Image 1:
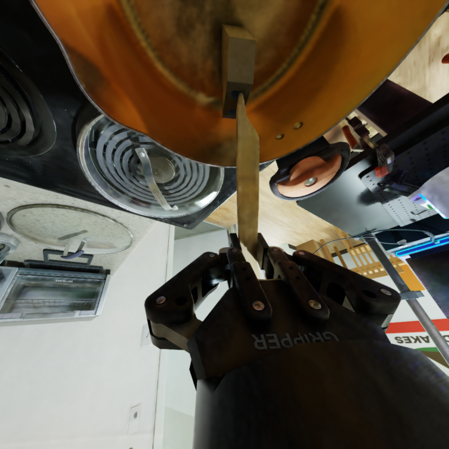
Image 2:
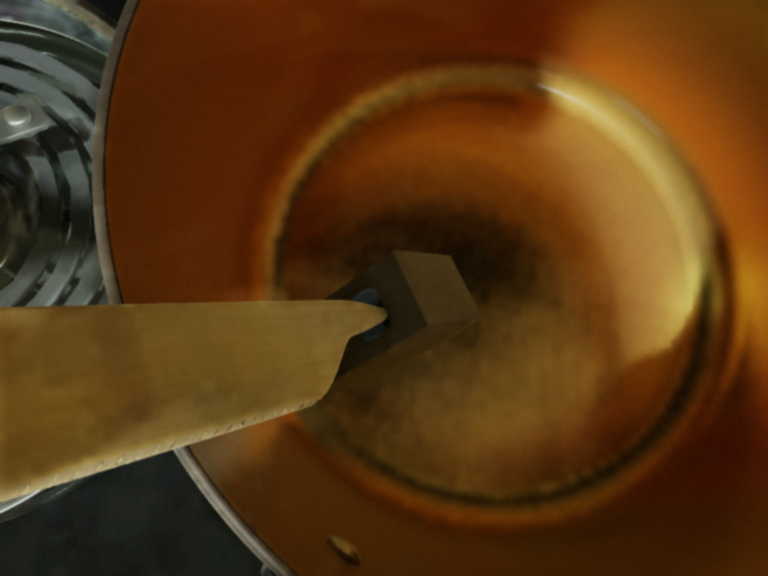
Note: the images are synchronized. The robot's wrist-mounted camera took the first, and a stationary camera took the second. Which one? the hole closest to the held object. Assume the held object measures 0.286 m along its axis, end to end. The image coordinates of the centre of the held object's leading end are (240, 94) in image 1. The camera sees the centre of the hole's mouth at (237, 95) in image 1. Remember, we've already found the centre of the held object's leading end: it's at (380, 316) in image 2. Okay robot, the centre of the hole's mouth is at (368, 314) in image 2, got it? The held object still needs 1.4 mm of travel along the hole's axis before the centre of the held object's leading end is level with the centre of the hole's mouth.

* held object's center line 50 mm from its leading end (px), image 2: (254, 329)
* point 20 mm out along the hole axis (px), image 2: (322, 318)
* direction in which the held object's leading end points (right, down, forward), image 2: [0.48, 0.00, 0.88]
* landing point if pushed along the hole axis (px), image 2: (382, 315)
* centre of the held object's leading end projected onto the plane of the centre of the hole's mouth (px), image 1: (240, 92)
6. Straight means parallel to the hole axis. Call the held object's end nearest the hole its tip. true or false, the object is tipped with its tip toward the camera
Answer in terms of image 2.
false
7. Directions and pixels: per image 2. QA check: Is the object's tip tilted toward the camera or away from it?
The tip is tilted 6° away from the camera.
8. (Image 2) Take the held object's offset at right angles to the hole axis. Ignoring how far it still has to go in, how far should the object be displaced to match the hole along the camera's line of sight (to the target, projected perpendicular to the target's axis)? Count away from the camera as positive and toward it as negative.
+5.0 mm
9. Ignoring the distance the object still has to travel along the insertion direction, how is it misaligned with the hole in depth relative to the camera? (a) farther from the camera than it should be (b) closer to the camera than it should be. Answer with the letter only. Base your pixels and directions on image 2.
b
